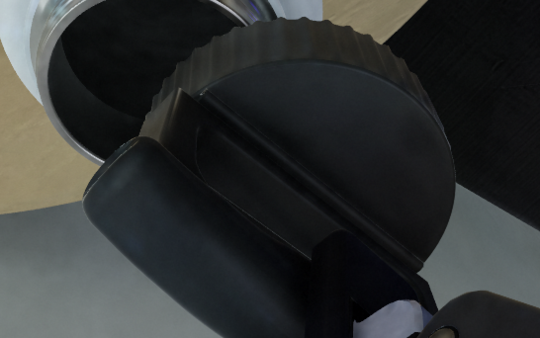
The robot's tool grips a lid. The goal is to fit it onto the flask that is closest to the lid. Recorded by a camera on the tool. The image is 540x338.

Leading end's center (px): (291, 156)
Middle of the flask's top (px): (160, 93)
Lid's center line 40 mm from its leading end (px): (306, 266)
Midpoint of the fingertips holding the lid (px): (322, 303)
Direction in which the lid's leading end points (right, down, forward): [-0.10, -0.61, 0.78]
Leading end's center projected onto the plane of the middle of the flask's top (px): (282, 99)
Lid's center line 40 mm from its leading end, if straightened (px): (309, 281)
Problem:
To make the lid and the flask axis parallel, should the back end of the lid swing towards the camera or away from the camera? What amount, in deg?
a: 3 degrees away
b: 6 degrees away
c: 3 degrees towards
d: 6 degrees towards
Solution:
b
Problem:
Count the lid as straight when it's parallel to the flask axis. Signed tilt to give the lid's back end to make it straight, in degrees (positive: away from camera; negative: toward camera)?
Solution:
+6°
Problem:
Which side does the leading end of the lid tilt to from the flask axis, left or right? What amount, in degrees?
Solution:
Right, 1 degree
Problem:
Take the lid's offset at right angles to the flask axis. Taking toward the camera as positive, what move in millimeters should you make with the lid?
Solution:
3 mm
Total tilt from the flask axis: 6 degrees
